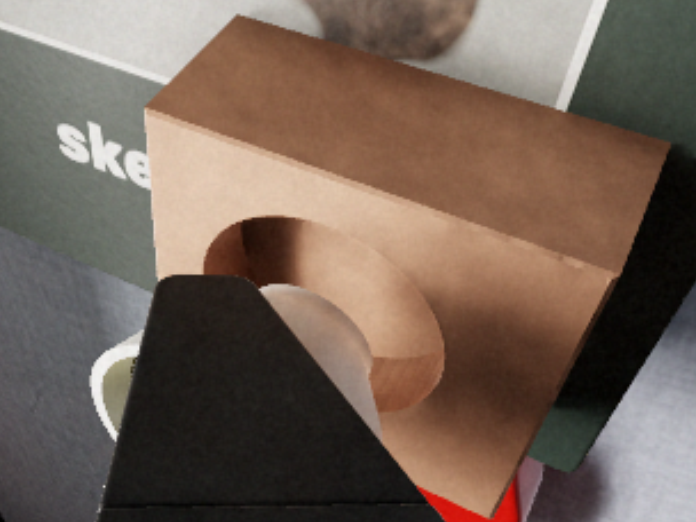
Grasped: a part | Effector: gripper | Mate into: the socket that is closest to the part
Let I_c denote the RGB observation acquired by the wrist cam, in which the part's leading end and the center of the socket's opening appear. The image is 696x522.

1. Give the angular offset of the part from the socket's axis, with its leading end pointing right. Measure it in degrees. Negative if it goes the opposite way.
+2

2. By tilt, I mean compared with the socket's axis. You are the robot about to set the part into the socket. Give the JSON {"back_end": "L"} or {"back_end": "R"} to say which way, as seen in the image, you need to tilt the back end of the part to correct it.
{"back_end": "R"}

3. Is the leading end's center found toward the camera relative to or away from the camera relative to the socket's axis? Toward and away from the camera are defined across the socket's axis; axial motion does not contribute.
toward

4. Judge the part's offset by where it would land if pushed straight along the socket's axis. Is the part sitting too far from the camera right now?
No
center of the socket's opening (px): (316, 321)
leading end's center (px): (307, 338)
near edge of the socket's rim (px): (365, 244)
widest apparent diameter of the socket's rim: 266 px
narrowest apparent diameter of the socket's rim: 162 px
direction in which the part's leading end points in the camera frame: [0.54, -0.67, 0.51]

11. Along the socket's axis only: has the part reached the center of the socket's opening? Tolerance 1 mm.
no
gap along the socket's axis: 4.8 mm
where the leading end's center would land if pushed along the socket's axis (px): (321, 315)
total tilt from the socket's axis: 2 deg
